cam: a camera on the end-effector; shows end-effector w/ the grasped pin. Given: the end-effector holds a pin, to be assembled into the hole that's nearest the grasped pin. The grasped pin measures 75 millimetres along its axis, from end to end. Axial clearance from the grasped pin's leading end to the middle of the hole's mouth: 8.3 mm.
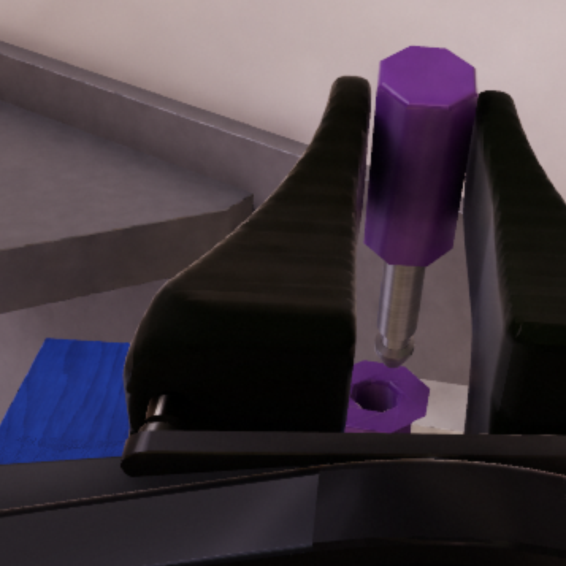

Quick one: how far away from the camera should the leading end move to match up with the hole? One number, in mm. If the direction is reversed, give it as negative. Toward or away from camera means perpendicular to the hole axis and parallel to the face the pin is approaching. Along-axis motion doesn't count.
-0.6

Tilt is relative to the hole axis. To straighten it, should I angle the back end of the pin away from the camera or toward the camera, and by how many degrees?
Away from the camera, 19 degrees
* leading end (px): x=392, y=360
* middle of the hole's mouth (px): x=376, y=395
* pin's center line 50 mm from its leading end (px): x=414, y=186
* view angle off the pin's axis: 36°
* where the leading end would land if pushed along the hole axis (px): x=388, y=394
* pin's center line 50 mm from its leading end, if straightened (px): x=418, y=135
